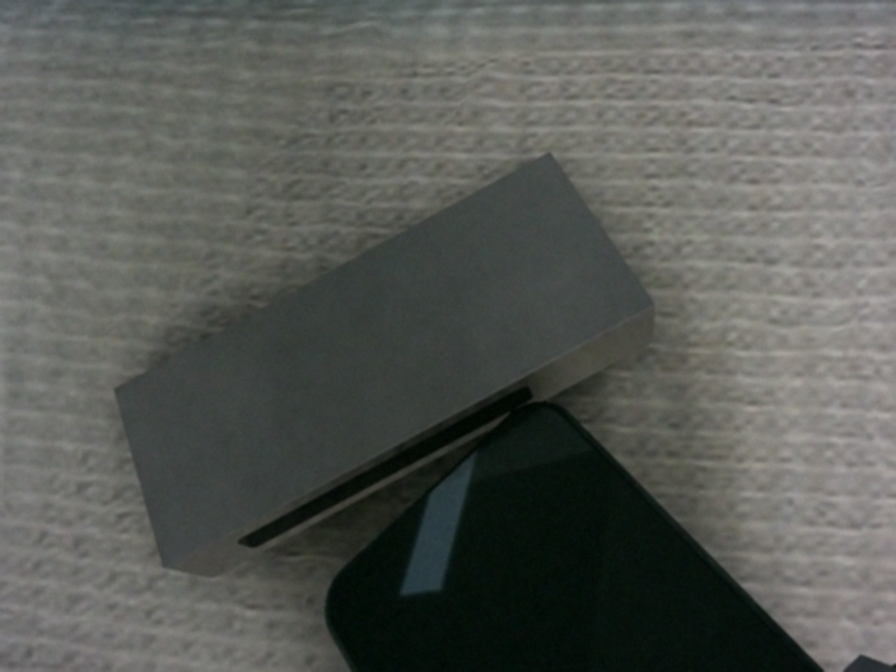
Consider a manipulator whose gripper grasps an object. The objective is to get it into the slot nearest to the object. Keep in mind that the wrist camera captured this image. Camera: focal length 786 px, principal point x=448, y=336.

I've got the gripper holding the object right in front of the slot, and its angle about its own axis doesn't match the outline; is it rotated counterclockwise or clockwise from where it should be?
It's rotated 6.0° counterclockwise from where it should be.
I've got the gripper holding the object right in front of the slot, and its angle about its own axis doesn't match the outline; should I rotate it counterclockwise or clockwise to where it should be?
Rotate it 6.0° clockwise.
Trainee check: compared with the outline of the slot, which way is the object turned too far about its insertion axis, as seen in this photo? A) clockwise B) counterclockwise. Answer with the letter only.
B
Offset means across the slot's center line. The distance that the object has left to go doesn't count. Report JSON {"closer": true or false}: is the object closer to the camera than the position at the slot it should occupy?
{"closer": false}
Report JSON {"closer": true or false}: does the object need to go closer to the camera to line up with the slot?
{"closer": true}
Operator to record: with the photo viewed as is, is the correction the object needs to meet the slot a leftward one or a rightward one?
Leftward
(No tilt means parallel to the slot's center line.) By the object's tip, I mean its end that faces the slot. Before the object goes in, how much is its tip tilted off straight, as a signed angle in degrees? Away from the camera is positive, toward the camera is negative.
+11.1°
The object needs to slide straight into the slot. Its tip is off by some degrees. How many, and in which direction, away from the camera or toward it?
11.1 degrees, away from the camera.
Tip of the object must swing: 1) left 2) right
2
